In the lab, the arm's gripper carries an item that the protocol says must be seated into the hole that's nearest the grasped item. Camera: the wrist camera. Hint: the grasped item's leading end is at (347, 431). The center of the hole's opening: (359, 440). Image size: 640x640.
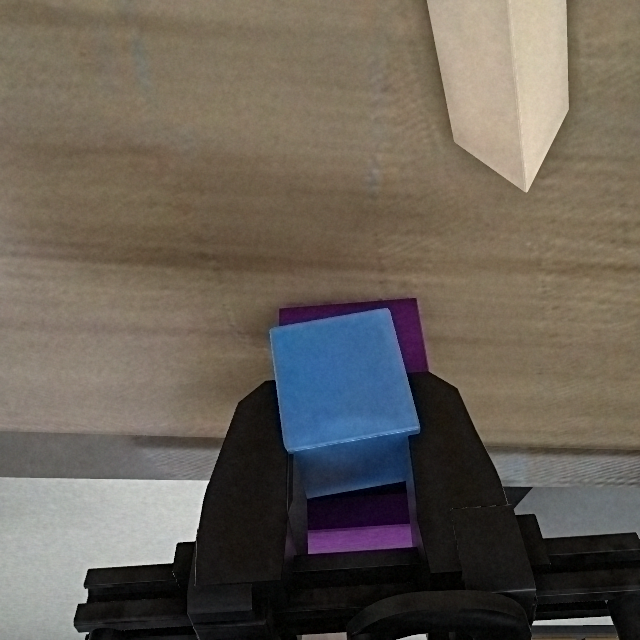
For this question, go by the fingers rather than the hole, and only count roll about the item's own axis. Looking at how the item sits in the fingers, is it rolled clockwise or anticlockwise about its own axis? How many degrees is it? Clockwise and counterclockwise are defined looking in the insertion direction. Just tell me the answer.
anticlockwise, 6.1°

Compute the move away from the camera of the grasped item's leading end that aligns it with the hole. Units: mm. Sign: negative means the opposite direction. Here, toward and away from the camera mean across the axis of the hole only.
3.6

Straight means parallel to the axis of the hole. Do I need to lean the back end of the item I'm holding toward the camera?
No.

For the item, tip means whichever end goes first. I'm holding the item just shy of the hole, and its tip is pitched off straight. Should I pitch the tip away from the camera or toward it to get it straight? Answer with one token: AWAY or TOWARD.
TOWARD

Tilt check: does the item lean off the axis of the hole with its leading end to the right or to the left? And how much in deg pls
right, 1.0°

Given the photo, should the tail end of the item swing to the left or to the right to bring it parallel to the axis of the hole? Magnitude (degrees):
right, 1.0°

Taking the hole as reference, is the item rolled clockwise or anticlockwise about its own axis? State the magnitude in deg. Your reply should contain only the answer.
anticlockwise, 5.9°

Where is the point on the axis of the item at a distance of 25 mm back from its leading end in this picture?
(341, 382)

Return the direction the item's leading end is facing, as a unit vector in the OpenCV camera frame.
[0.09, 0.56, 0.82]

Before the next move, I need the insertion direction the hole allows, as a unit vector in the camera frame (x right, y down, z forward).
[0.07, 0.62, 0.78]

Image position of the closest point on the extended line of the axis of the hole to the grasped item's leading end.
(357, 417)

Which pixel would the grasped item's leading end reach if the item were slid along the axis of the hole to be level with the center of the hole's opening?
(349, 453)
